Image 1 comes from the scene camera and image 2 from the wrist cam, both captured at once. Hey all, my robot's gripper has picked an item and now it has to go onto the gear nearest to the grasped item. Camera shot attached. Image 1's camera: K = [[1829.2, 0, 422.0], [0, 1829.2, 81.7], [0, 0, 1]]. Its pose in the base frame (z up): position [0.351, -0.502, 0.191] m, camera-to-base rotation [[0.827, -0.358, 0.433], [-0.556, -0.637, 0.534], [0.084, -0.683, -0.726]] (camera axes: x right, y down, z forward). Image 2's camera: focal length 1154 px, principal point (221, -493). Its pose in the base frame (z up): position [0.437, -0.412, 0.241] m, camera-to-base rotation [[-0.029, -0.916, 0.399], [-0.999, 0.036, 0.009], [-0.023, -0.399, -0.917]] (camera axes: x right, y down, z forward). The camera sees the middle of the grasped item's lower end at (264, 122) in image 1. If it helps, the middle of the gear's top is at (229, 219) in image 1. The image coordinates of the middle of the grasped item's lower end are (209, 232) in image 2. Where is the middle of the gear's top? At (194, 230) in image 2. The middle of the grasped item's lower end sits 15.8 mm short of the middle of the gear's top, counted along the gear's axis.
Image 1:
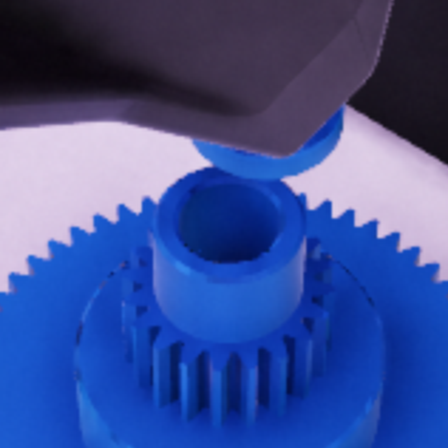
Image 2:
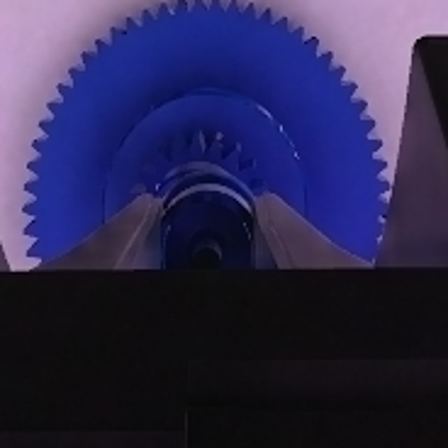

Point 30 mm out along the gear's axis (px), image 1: (232, 2)
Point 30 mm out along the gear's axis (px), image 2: (183, 274)
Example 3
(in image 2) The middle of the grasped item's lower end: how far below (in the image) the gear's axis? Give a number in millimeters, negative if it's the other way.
-2.1
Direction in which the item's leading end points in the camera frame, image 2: [0.00, 0.40, 0.92]
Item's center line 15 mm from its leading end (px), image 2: (207, 255)
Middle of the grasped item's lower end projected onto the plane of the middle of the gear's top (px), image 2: (212, 213)
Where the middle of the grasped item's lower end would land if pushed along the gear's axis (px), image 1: (261, 229)
